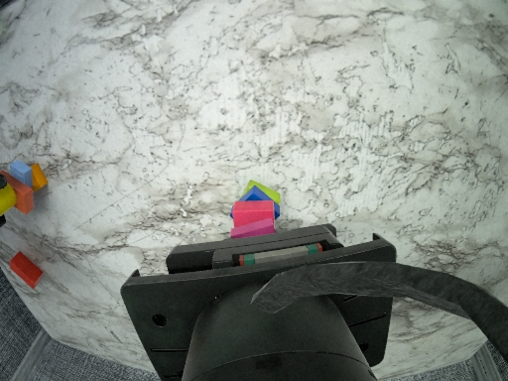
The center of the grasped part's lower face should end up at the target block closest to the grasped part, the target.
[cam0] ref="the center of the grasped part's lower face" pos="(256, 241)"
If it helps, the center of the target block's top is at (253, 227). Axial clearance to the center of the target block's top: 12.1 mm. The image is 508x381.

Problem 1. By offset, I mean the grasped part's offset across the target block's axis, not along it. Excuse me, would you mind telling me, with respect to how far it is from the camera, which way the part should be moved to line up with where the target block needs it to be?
Nearer the camera

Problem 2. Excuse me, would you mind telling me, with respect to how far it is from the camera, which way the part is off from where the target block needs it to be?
Too far from the camera

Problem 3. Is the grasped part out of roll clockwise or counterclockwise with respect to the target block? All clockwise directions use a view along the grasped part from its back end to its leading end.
counterclockwise

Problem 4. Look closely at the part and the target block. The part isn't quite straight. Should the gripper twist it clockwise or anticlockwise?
clockwise

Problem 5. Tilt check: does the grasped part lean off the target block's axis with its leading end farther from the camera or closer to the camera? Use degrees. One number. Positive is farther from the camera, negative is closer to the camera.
15

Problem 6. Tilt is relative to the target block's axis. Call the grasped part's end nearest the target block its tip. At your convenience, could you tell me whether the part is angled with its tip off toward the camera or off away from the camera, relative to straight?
Away

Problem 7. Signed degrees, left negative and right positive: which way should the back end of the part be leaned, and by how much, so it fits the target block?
-5°

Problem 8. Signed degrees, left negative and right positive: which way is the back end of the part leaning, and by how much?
+5°
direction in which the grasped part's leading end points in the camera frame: [-0.05, -0.23, 0.97]
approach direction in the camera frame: [0.08, -0.46, 0.88]
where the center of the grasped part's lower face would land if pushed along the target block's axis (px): (257, 231)
